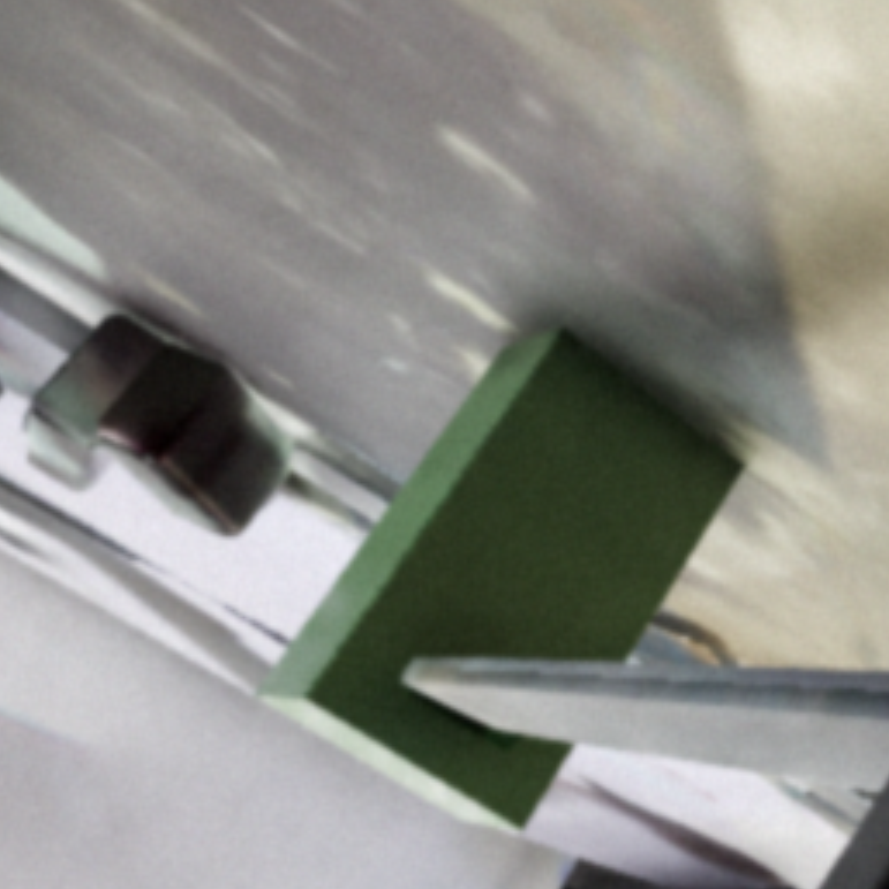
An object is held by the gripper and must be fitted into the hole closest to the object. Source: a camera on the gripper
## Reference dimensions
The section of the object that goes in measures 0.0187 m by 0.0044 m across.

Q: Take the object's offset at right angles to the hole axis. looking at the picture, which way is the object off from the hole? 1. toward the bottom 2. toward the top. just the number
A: 2
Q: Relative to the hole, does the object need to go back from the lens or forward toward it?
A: Back from the lens, 4.3 mm.
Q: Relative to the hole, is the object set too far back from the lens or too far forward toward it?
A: Too far forward toward the lens, 4.3 mm.
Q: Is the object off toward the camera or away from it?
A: toward
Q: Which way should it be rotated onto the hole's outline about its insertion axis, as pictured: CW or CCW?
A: CW
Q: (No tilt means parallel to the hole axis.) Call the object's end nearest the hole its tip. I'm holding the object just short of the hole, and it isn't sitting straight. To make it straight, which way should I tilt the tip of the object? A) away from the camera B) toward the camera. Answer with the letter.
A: B
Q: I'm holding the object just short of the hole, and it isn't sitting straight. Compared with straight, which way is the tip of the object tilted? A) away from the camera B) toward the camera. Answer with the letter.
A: A
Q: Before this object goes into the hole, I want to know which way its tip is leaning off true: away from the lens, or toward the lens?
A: Away from the lens
